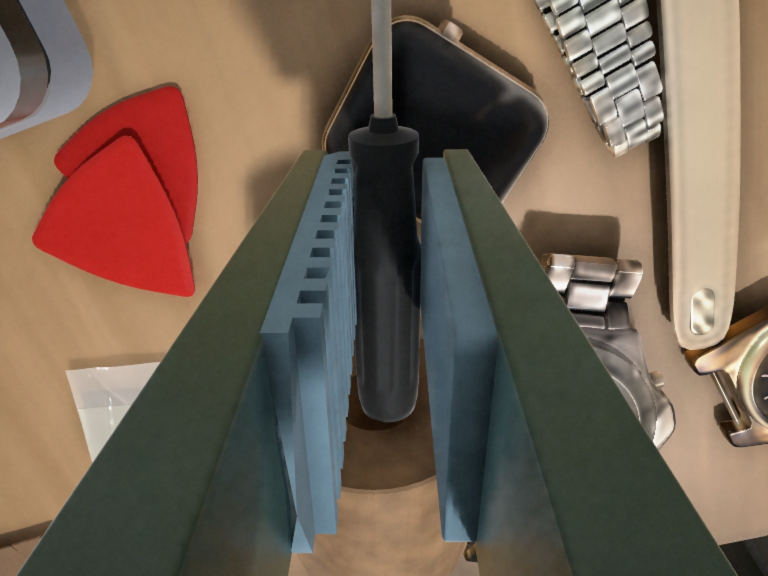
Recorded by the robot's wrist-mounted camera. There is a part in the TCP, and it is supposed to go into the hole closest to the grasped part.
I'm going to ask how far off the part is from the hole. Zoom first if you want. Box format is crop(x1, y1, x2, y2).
crop(220, 170, 580, 530)
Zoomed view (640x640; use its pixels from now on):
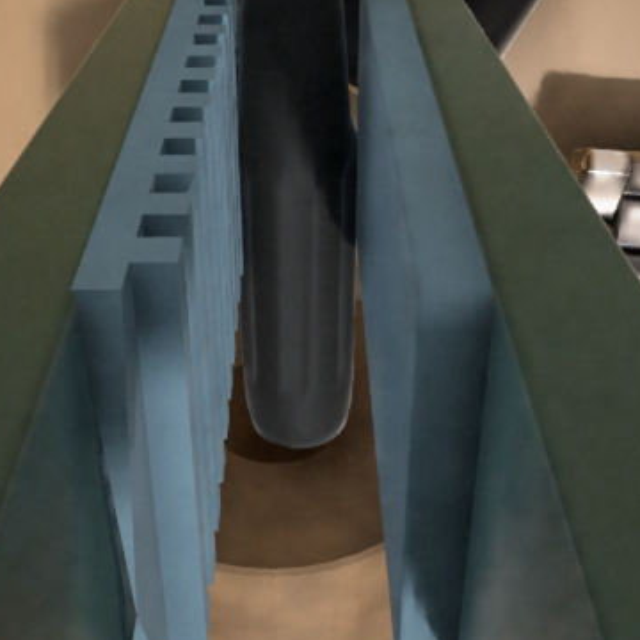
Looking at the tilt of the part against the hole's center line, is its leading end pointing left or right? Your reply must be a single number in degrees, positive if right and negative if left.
0
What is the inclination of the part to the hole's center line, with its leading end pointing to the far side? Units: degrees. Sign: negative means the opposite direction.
-4
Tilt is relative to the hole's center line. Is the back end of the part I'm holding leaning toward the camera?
No.
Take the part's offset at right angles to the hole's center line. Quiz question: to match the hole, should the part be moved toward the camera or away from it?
Away from it
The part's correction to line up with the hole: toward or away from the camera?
Away
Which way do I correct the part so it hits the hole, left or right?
left
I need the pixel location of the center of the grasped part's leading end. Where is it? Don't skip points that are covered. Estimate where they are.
(299, 421)
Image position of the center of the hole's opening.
(277, 406)
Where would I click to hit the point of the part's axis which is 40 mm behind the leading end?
(291, 35)
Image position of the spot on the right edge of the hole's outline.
(349, 404)
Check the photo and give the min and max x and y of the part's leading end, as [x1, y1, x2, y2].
[251, 389, 347, 457]
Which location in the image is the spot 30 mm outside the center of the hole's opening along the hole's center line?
(267, 160)
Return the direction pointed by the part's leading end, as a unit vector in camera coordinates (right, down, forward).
[0.02, 0.85, 0.52]
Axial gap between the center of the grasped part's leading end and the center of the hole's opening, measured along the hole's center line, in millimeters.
3 mm
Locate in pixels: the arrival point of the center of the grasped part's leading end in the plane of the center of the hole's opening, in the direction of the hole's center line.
(299, 439)
